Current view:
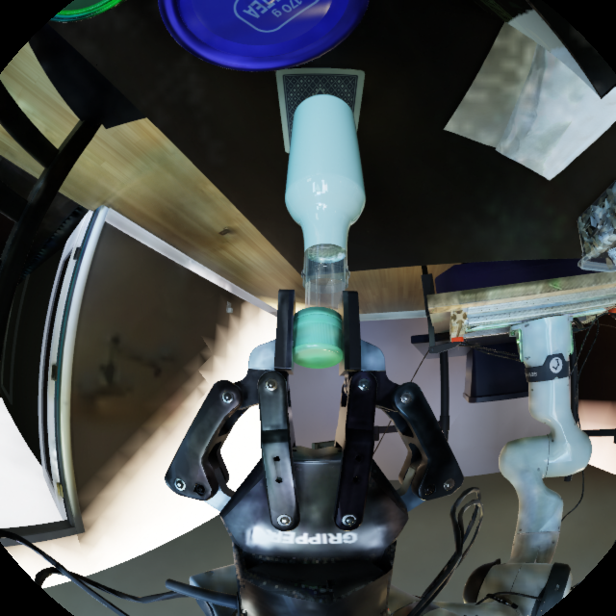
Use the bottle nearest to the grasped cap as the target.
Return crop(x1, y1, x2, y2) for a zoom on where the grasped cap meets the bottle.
crop(280, 290, 390, 400)
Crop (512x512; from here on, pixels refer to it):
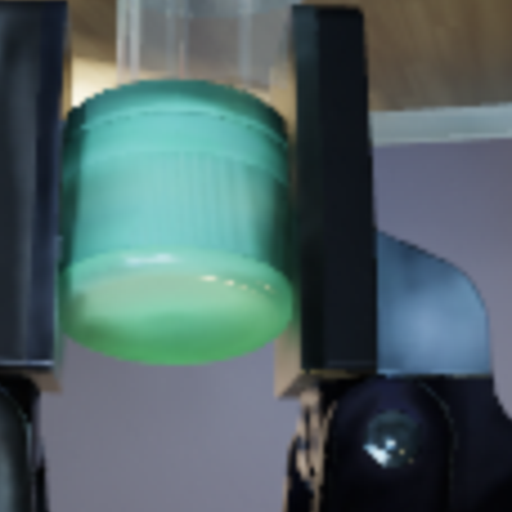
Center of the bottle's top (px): (211, 99)
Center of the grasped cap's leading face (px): (174, 146)
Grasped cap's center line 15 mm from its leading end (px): (172, 272)
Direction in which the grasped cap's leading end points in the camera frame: [0.03, -0.81, 0.58]
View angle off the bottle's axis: 75°
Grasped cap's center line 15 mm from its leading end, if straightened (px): (171, 286)
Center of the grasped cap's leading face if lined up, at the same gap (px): (211, 143)
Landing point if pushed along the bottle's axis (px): (175, 104)

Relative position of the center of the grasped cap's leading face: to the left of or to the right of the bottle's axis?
Left

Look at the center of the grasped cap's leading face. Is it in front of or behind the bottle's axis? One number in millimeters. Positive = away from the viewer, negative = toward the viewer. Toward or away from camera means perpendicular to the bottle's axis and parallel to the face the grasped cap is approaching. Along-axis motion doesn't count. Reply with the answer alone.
+1.9

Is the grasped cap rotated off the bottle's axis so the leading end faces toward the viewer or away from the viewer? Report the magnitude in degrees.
20° away

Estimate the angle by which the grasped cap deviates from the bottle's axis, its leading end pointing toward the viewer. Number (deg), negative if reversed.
-20
